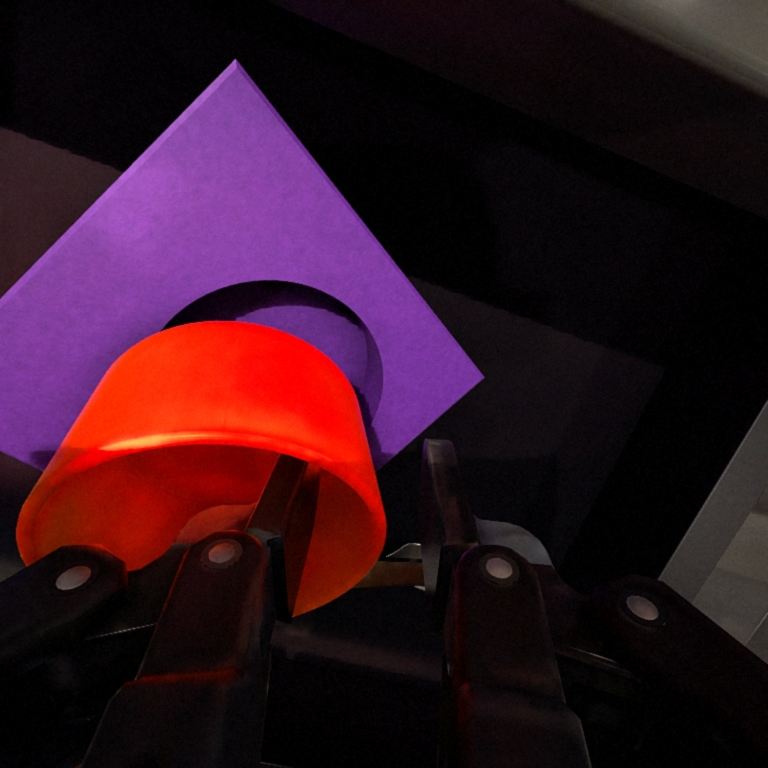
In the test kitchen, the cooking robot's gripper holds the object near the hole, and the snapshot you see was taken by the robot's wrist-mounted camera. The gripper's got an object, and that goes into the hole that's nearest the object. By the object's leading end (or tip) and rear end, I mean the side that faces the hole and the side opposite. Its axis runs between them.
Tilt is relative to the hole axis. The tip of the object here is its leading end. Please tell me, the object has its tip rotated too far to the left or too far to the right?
Too far to the right.
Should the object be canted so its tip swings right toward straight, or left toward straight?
Left
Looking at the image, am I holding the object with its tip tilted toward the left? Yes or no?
No
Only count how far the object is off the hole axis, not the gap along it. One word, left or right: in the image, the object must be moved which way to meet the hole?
right
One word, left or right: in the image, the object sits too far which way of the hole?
left
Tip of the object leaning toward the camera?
Yes
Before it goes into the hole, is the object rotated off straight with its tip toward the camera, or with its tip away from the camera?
It's rotated with its tip toward the camera.
